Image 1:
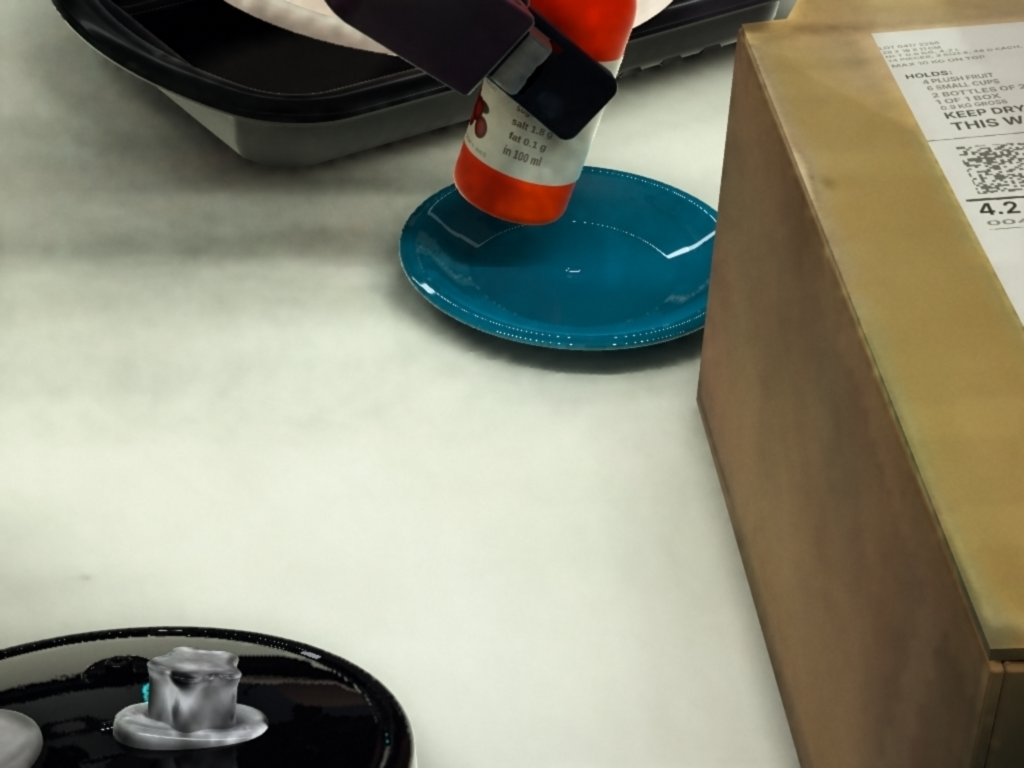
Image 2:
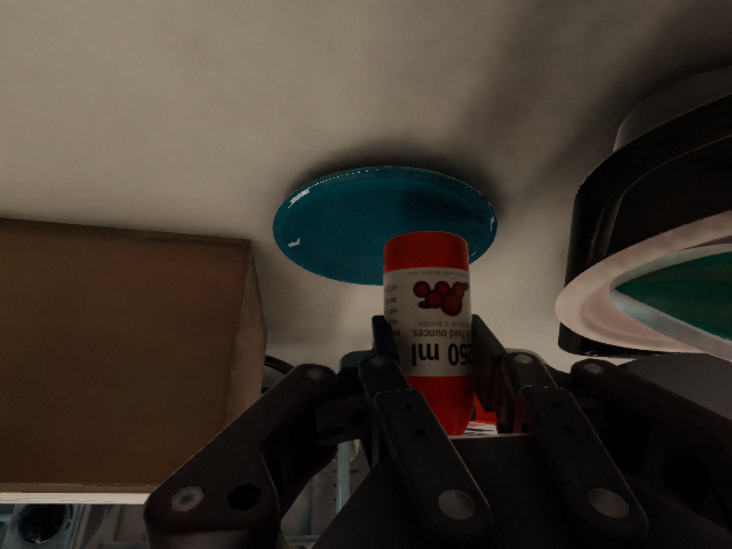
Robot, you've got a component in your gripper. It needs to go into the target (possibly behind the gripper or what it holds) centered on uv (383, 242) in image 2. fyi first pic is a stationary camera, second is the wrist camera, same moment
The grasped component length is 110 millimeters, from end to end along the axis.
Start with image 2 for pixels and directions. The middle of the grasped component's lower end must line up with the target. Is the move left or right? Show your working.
Leading end at [425, 240], target at [383, 242]
Gap along the axis ≈ 8.0 mm
Pushed straight in, it lands at [424, 223]
Its miss has a component of 40.7 px right
Scale that way ≈ 2.32 px/mm
Offset = 40.7 / 2.32 = 17.5 mm
=> Left
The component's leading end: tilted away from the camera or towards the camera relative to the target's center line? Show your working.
If it were straight, the component would be seen about 60° from end-on
It's seen about 75° from end-on
Its rear end leans 75 - 60 = 15° away from the camera, so its leading end points towards the camera
=> Towards
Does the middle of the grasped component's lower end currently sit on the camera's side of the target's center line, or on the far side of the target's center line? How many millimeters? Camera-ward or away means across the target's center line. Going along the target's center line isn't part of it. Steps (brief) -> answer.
Image 2: leading end at [425, 240], target at [383, 242]
Image 1: leading end at [506, 200], target at [574, 248]
Let g be the gap along the axis, d the offset away from image 2's camera, and s the offset to the right in image 2
s ≈ 17.5 mm
In image 2 it looks -0.7 mm out along the axis: 0.87 g + 0.5 d - 0.03 s = -0.7
In image 1 it looks -20.1 mm across the axis (right is positive): 0.91 d - 0.41 s = -20.1
Solving: g = 8.0 mm, d = -14.2 mm
=> 14.2 mm to the camera's side
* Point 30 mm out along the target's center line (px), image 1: [581, 154]
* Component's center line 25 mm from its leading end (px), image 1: [534, 122]
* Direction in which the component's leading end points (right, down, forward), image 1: [-0.30, 0.83, 0.47]
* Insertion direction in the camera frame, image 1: [-0.05, 0.83, 0.56]
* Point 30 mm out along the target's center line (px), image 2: [384, 304]
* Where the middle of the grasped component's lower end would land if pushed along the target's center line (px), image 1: [505, 224]
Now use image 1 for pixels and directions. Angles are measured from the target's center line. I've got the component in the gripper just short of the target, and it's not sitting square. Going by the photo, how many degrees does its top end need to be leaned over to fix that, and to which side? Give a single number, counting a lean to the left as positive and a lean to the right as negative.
14°
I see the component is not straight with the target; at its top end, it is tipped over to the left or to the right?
It is tipped to the right.
